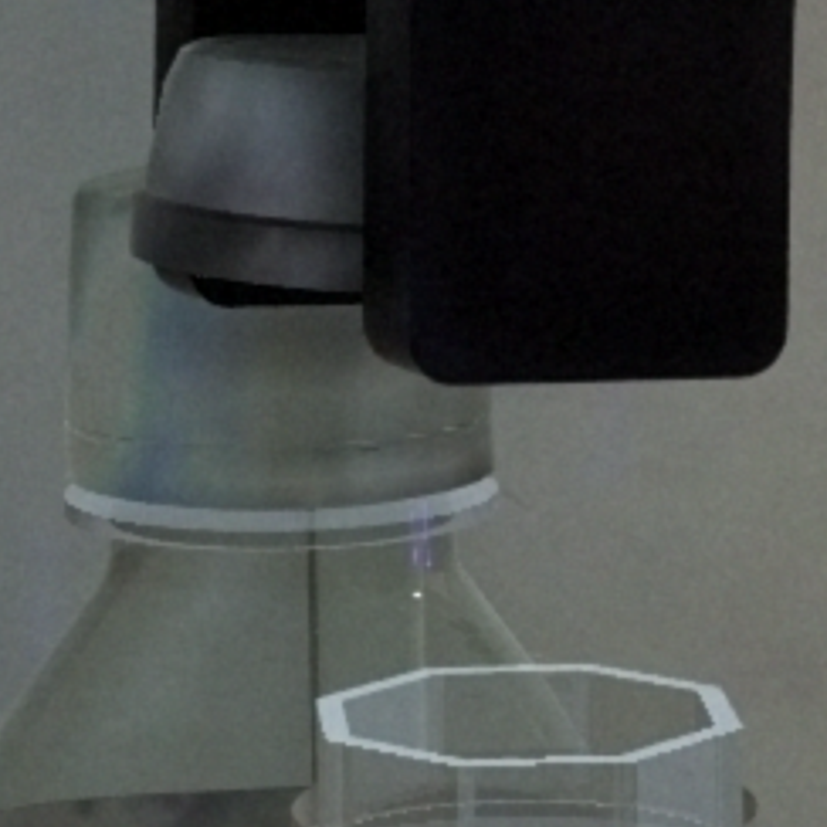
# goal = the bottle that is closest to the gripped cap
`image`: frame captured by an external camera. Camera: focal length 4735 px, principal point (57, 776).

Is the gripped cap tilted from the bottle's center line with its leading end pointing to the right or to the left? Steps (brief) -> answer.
Leading end at (399, 265)
10 mm back along its center line: (408, 82)
If it were straight, that would be at (396, 83)
The difference has a component of 12.2 px to the right
At about 18.34 px/mm, that's 12.2 / 18.34 = 0.7 mm
Its top leans asin(0.7 / 10) = 4° that way, so its leading end points to the left
Answer: left
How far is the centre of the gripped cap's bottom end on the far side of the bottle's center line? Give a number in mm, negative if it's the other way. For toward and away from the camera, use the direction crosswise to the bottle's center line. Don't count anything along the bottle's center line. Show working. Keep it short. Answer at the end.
Leading end at (399, 265), bottle at (525, 711)
Gap along the axis ≈ 24.9 mm
Pushed straight on, it lands at (406, 703)
Its miss has a component of 9.5 px further from the camera
Scale that way ≈ 4.17 px/mm
Offset = 9.5 / 4.17 = 2.3 mm
Answer: 2.3
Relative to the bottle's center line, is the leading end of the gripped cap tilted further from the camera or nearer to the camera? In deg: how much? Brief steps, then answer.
If it were straight, the gripped cap would be seen about 82° from end-on
It's seen about 84° from end-on
Its top leans 84 - 82 = 2° further from the camera, so its leading end points nearer to the camera
Answer: nearer, 2 degrees
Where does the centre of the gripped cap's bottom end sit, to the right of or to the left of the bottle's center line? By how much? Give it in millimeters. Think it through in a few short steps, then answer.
Leading end at (399, 265), bottle at (525, 711)
Gap along the axis ≈ 24.9 mm
Pushed straight on, it lands at (406, 703)
Its miss has a component of 118.9 px to the left
Scale that way ≈ 17.87 px/mm
Offset = 118.9 / 17.87 = 6.7 mm
Answer: left, 6.7 mm
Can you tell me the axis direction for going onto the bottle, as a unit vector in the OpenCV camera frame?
[0.03, 0.97, 0.25]
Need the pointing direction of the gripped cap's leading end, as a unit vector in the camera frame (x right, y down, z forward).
[-0.04, 0.98, 0.22]
